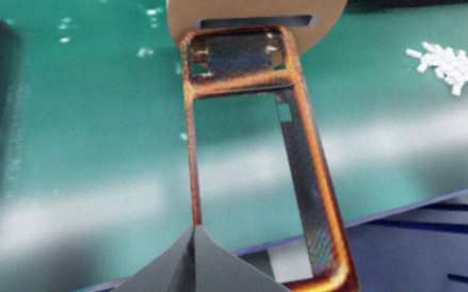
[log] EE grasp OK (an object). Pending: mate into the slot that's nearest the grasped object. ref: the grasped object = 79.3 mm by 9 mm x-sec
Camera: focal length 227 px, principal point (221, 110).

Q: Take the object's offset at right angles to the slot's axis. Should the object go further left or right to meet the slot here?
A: right
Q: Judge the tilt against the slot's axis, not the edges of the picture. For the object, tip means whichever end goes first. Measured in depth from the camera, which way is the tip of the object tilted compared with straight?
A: Toward the camera
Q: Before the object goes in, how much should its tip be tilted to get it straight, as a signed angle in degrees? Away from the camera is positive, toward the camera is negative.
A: +5°
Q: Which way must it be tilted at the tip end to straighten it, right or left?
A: left
